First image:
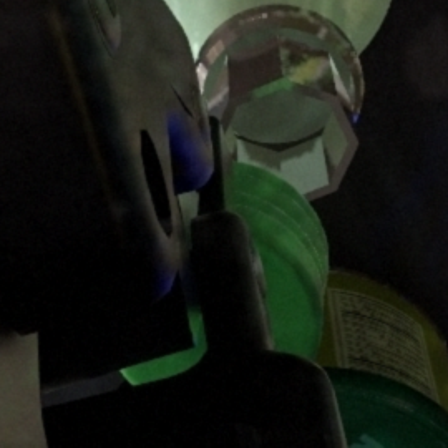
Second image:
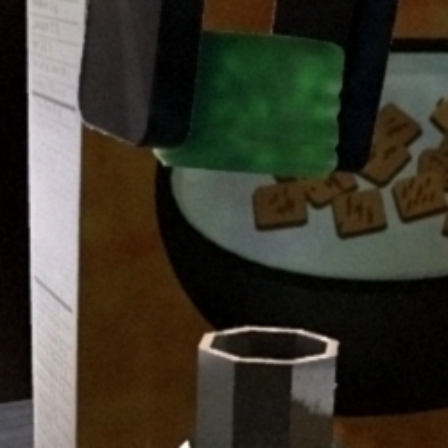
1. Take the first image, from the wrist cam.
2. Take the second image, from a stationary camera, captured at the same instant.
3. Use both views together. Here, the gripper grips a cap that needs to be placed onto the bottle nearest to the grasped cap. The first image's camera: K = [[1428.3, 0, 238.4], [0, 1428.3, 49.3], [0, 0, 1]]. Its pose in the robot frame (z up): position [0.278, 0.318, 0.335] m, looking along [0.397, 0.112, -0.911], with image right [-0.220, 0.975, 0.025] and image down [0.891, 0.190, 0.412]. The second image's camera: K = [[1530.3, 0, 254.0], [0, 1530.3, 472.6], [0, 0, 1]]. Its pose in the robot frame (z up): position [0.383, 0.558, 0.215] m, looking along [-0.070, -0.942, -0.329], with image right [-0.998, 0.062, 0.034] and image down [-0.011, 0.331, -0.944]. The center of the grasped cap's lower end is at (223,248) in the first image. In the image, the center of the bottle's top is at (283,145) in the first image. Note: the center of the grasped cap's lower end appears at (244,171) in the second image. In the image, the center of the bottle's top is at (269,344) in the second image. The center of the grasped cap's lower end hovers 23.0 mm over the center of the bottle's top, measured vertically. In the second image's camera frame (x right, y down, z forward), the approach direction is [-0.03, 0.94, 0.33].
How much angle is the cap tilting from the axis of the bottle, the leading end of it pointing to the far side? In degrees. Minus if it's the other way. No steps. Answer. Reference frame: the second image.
-7
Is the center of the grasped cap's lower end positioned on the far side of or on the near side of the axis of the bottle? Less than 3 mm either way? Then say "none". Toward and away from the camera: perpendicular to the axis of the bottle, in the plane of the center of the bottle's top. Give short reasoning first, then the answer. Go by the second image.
The second image: leading end at (244,171), bottle at (269,344)
The first image: leading end at (223,248), bottle at (283,145)
Let g be the gap along the axis, d the offset away from the second image's camera, and s the offset to the right in the second image
s ≈ -4.4 mm
In the second image it looks 24.2 mm out along the axis: 0.97 g + 0.25 d = 24.2
In the first image it looks -8.8 mm across the axis (right is positive): -0.92 d + 0.39 s = -8.8
Solving: g = 23.0 mm, d = 7.7 mm
So: Far side
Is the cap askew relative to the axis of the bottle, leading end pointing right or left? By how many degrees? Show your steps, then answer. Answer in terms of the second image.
Leading end at (244,171)
10 mm back along its center line: (249,99)
If it were straight, that would be at (246,99)
The difference has a component of 3.1 px right
At about 7.18 px/mm, that's 3.1 / 7.18 = 0.4 mm
Its back end leans asin(0.4 / 10) = 2° that way, so its leading end points left
So: Left, 2°
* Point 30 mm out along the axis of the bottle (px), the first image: (297,265)
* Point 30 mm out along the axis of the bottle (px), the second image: (277,128)
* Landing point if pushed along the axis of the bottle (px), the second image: (239,330)
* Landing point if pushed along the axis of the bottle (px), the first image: (221,159)
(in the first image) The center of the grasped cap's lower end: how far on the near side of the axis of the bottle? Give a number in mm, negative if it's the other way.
-1.4
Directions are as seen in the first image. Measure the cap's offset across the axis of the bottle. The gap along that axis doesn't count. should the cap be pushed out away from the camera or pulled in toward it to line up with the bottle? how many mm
pulled in toward the camera, 1.4 mm
